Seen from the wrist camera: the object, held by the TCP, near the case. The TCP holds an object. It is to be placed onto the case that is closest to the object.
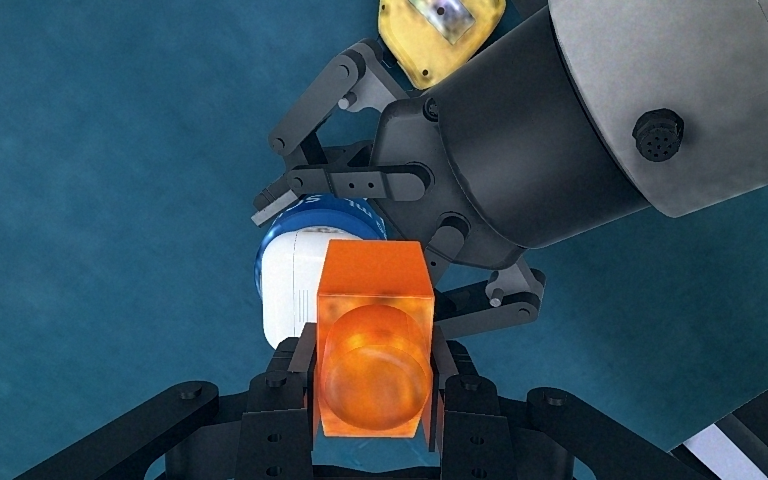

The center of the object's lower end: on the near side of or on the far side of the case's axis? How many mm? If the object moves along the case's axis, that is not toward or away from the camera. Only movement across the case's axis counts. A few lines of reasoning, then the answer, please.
Leading end at [372, 323], case at [316, 306]
Gap along the axis ≈ 24.0 mm
Pushed straight on, it lands at [372, 295]
Its miss has a component of 17.9 px to the near side
Scale that way ≈ 2.35 px/mm
Offset = 17.9 / 2.35 = 7.6 mm
Answer: 7.6 mm to the near side
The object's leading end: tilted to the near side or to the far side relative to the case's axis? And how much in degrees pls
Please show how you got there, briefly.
Leading end at [372, 323]
50 mm back along its center line: [372, 421]
If it were straight, that would be at [372, 416]
The difference has a component of 5.2 px to the far side
At about 3.4 px/mm, that's 5.2 / 3.4 = 1.5 mm
Its back end leans asin(1.5 / 50) = 2° that way, so its leading end points to the near side
Answer: 2 degrees to the near side
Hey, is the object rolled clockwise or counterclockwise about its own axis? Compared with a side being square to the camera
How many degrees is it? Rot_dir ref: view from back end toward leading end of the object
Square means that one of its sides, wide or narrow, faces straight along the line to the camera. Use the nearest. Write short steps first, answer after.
Across its leading end, its midline runs from [329, 322] to [414, 324]
Square to the camera, that would run from [329, 324] to [414, 323]
So it's rolled about 2° clockwise
Answer: 2 degrees clockwise
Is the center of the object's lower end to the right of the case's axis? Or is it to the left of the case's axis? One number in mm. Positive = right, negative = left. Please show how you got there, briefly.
Leading end at [372, 323], case at [316, 306]
Gap along the axis ≈ 24.0 mm
Pushed straight on, it lands at [372, 295]
Its miss has a component of 53.8 px right
Scale that way ≈ 2.57 px/mm
Offset = 53.8 / 2.57 = 20.9 mm
Answer: 20.9
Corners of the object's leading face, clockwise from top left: [329, 238], [420, 240], [410, 399], [329, 397]
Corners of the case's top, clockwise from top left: [271, 255], [361, 258], [358, 354], [273, 352]
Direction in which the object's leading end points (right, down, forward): [-0.02, -0.33, 0.94]
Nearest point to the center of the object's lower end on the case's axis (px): [309, 336]
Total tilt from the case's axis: 2 degrees
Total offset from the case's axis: 22.3 mm
